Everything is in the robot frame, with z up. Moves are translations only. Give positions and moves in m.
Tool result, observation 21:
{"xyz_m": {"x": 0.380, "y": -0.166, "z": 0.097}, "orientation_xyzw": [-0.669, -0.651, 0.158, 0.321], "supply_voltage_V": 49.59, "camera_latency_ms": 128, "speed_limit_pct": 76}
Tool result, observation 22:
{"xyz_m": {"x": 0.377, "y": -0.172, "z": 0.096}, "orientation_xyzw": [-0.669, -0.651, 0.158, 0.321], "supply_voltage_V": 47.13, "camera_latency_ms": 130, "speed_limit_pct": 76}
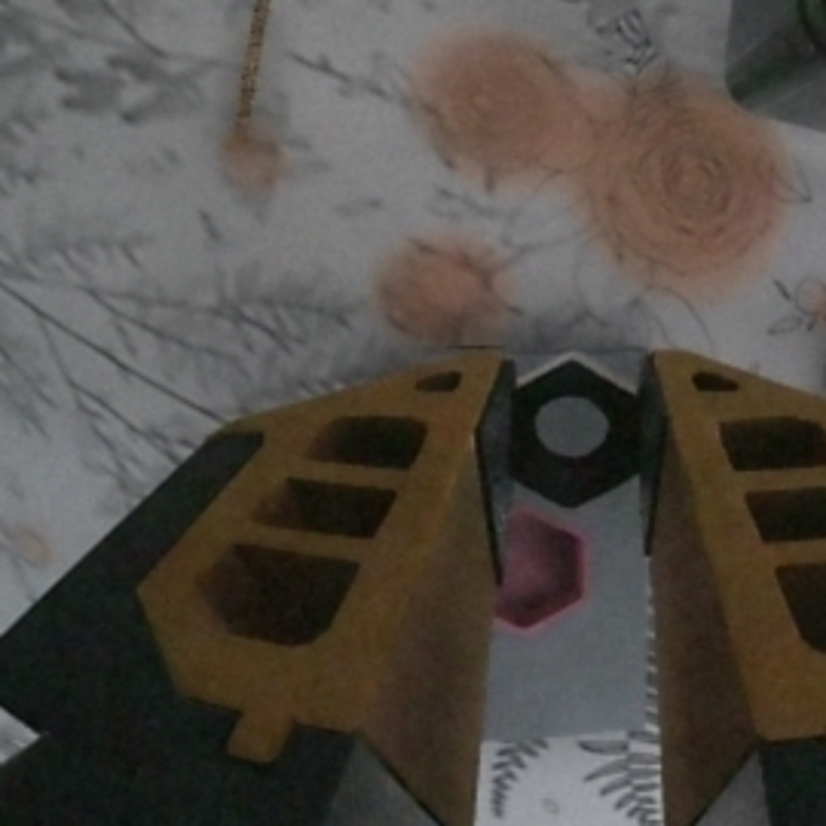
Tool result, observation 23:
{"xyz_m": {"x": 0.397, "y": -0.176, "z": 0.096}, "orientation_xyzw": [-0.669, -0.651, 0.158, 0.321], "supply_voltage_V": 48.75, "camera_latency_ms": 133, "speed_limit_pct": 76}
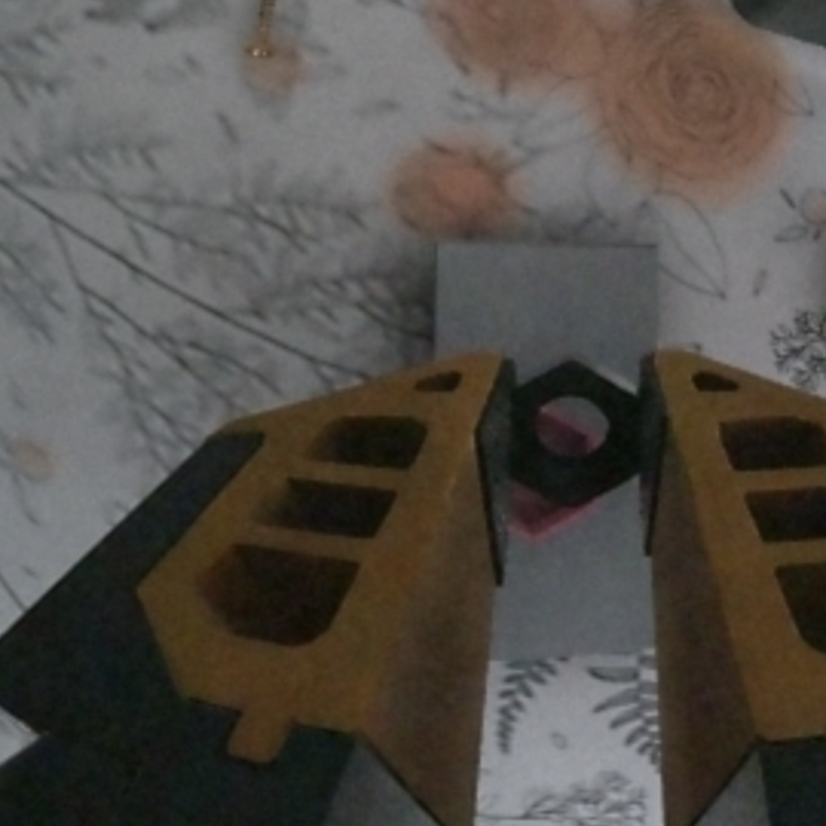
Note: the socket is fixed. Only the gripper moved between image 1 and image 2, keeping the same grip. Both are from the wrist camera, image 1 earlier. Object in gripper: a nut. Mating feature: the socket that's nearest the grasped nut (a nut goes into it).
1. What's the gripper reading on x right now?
0.397

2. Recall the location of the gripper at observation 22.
{"x": 0.377, "y": -0.172, "z": 0.096}
